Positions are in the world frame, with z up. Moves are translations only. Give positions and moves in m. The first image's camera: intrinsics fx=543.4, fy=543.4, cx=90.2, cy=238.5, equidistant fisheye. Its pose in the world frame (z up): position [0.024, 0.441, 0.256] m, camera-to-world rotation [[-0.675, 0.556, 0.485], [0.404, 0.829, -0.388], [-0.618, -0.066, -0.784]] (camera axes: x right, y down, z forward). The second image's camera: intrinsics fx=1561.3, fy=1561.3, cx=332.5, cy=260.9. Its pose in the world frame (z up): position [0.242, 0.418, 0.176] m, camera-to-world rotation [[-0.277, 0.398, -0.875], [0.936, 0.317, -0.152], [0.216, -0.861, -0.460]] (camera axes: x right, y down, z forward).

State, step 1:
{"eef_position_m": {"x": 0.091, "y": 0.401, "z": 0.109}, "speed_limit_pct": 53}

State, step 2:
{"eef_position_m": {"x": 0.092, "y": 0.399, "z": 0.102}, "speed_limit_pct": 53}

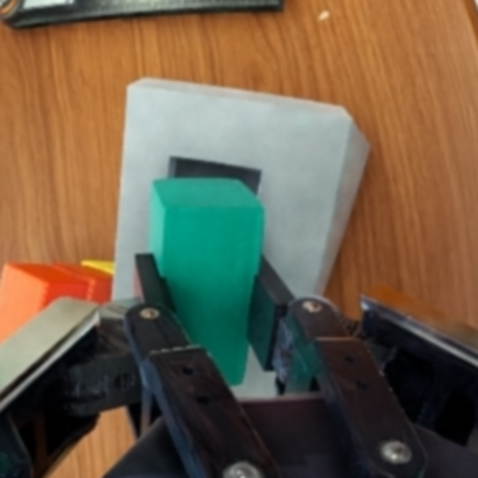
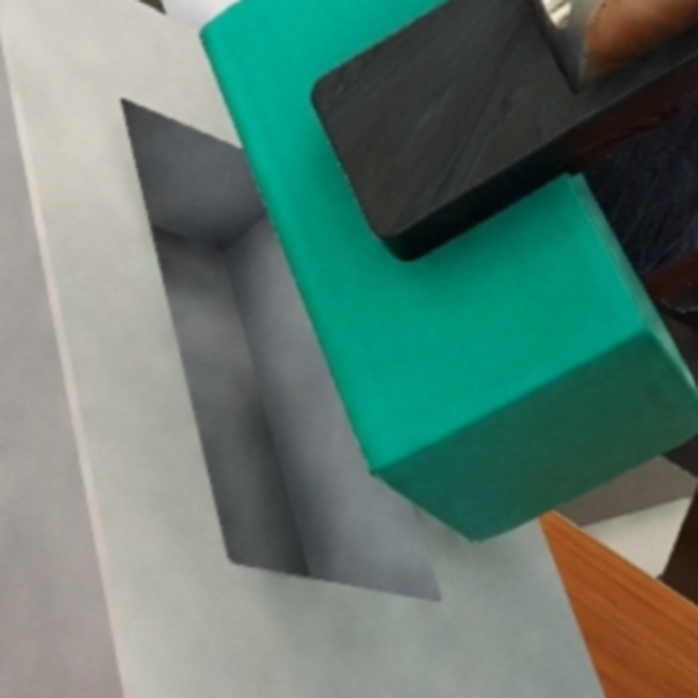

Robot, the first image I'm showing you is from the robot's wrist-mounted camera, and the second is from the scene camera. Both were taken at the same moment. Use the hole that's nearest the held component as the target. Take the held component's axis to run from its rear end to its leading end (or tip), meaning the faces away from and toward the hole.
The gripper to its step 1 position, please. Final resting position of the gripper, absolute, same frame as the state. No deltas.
{"x": 0.091, "y": 0.401, "z": 0.109}
